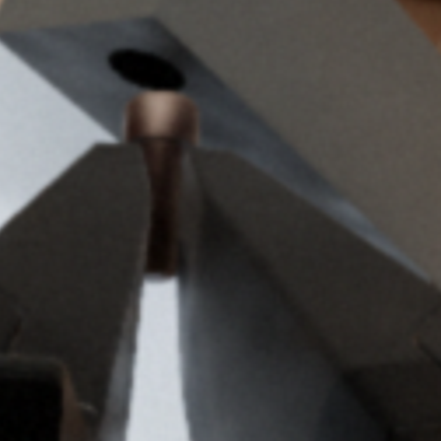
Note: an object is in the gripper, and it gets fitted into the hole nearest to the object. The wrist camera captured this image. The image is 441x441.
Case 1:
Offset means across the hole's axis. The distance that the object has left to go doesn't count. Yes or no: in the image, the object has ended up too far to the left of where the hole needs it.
No
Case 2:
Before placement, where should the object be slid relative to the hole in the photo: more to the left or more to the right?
It should be slid more to the left.
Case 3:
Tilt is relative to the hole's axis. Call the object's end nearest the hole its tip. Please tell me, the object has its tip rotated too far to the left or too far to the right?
Too far to the left.
